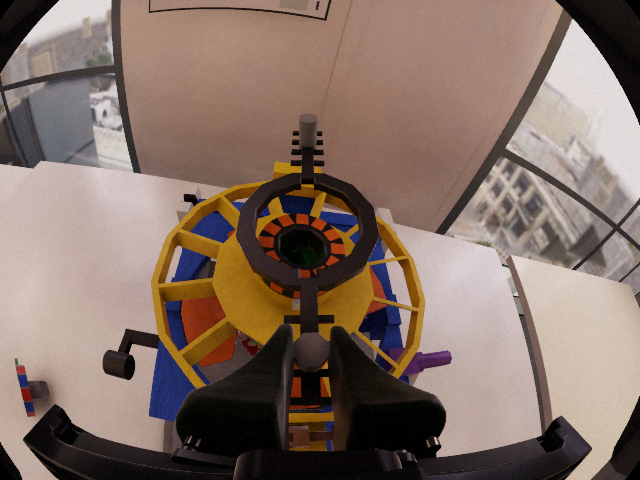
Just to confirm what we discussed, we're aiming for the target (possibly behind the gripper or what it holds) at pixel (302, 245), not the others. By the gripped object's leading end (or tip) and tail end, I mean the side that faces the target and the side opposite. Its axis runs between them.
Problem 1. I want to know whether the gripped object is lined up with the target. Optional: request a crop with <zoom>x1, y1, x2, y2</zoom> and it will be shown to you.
<zoom>120, 80, 510, 470</zoom>
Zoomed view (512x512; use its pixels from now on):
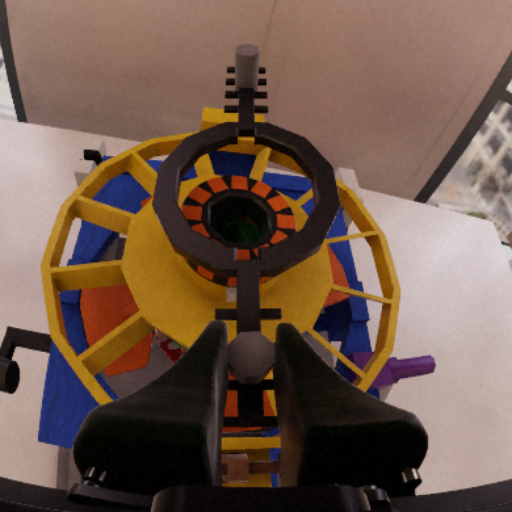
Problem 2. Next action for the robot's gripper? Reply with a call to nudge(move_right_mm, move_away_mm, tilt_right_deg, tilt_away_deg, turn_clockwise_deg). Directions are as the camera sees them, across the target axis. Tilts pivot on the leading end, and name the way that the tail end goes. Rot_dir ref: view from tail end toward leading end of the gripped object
nudge(-0.1, 0.2, 8, 8, 0)
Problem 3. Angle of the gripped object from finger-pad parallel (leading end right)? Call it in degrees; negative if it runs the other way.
0
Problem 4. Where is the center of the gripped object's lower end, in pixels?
[246, 194]
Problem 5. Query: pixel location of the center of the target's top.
[240, 216]
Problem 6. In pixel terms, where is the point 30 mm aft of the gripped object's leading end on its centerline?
[247, 151]
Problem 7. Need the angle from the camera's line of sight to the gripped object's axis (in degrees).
36°
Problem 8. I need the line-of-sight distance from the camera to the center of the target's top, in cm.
18.3 cm
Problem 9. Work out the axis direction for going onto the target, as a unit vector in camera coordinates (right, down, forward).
[-0.21, 0.63, 0.74]
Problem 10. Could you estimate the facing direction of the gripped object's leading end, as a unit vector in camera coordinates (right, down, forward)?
[-0.06, 0.55, 0.83]
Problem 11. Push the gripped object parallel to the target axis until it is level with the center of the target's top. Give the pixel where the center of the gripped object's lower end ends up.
[240, 217]
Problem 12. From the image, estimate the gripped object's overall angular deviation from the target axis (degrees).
11°
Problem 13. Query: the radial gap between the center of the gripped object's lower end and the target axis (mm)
0.2 mm
